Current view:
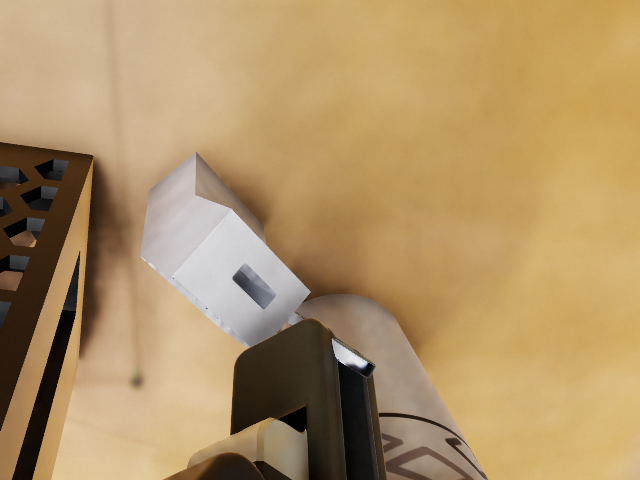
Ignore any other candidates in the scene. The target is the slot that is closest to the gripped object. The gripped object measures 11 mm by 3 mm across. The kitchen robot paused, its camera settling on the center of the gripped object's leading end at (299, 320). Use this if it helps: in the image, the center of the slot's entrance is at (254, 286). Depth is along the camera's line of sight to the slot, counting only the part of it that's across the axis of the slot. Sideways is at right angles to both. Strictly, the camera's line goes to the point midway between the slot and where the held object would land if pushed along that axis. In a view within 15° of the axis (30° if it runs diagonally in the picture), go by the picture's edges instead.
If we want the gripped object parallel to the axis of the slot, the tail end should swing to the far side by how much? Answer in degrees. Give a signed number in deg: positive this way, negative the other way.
-3.6

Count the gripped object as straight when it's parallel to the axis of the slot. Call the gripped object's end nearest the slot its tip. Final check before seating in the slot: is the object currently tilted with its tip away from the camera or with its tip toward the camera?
It is tilted with its tip 3.6° toward the camera.

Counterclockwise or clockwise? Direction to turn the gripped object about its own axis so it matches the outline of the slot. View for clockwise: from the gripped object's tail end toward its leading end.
Clockwise

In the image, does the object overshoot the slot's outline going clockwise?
No.

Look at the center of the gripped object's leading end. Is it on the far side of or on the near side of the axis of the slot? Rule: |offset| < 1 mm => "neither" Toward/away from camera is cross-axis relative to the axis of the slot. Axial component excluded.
Near side

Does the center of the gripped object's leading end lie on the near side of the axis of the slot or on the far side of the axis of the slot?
Near side

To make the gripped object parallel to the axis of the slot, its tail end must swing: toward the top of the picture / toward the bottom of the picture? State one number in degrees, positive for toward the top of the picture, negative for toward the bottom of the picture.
4.0

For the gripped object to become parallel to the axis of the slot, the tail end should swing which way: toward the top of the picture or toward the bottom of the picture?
Up
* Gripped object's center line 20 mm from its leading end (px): (352, 358)
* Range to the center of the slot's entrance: 18.4 cm
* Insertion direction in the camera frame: [-0.54, -0.20, 0.82]
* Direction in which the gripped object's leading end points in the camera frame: [-0.55, -0.29, 0.79]
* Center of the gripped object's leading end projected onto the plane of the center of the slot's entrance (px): (244, 290)
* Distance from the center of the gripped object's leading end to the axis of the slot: 3 mm
